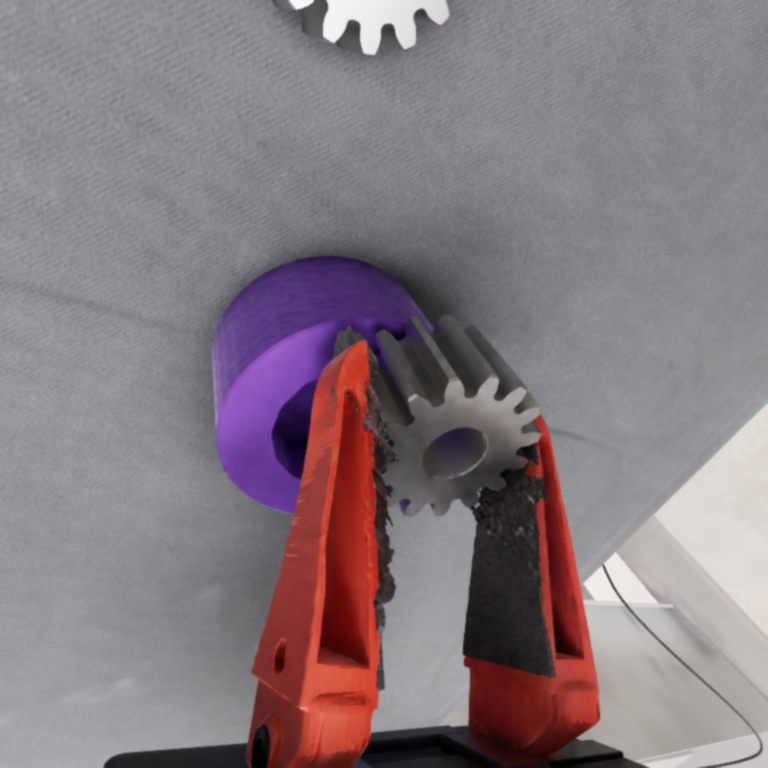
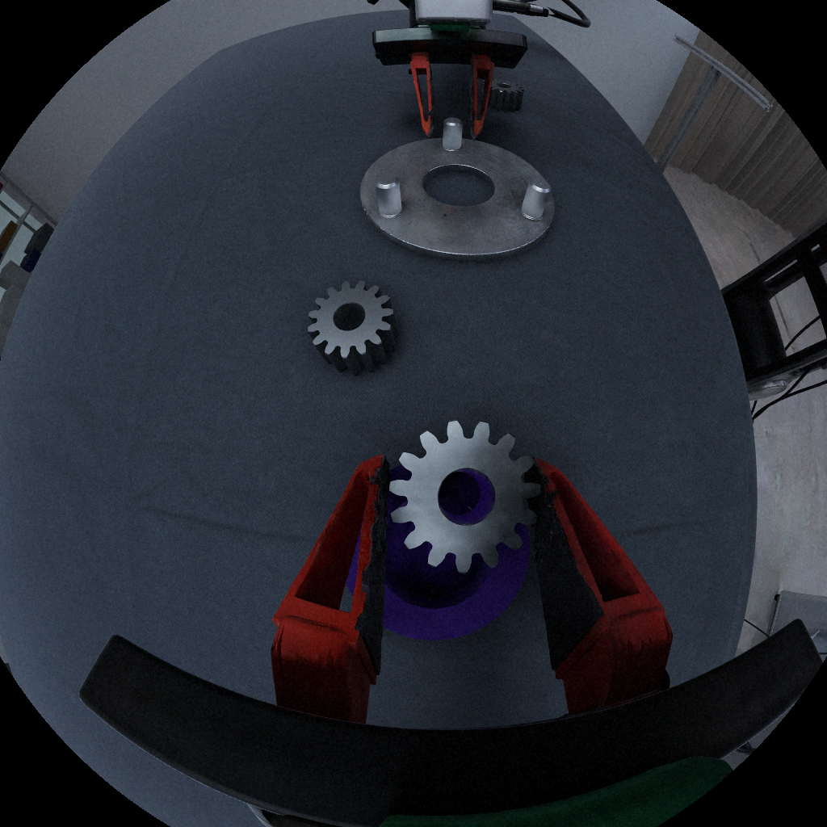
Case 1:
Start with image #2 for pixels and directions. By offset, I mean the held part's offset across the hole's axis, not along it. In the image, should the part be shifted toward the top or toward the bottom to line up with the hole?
Toward the bottom
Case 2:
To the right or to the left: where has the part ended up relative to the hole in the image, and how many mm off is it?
To the right, 8 mm
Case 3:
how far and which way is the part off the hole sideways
8 mm right
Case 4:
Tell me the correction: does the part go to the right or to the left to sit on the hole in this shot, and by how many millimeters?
To the left, 8 millimeters
